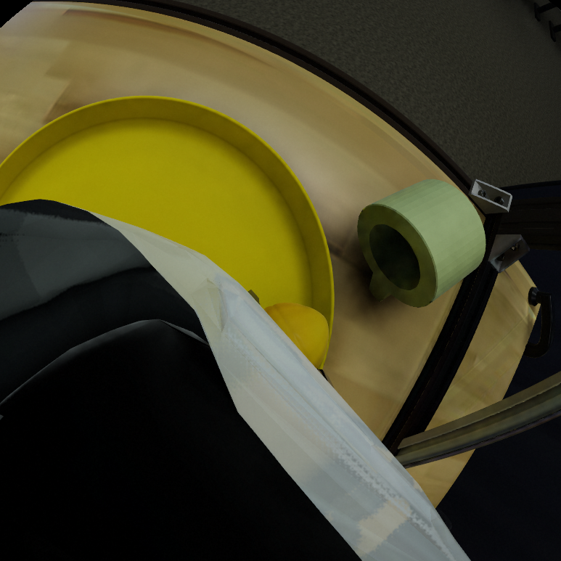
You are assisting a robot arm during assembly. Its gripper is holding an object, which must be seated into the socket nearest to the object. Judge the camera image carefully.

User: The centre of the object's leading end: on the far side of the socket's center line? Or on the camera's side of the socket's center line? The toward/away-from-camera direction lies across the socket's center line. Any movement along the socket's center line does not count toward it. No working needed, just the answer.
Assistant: camera's side
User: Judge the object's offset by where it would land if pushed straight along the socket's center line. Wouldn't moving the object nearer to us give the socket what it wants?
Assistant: No
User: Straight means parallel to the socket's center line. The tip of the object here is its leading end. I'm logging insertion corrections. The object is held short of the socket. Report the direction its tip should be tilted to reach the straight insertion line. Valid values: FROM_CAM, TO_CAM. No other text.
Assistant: FROM_CAM
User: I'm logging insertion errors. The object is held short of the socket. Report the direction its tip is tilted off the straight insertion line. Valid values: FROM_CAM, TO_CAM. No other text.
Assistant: TO_CAM
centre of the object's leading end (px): (324, 318)
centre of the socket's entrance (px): (393, 257)
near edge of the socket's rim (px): (410, 246)
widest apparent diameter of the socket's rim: 74 px
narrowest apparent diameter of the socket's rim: 38 px
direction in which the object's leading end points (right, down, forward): [0.85, -0.53, 0.03]
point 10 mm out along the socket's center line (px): (379, 266)
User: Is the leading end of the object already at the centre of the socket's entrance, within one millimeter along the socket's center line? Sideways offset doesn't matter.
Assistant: no
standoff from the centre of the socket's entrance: 51 mm
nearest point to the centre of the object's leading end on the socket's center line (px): (314, 306)
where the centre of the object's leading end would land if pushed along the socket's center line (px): (404, 268)
